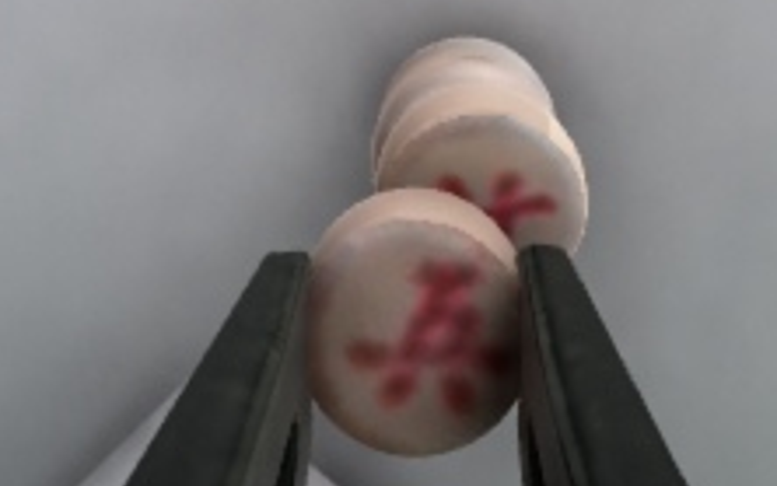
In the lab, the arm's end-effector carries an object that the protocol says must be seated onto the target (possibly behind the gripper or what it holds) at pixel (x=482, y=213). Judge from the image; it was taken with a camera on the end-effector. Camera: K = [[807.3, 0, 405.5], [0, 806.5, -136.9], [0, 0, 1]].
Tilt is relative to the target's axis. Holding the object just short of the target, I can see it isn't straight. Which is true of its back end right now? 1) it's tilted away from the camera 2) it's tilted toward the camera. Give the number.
2

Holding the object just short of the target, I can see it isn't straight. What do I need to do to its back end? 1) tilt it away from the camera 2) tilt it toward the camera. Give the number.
1

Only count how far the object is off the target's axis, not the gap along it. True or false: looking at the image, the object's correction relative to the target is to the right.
True

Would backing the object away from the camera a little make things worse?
Yes
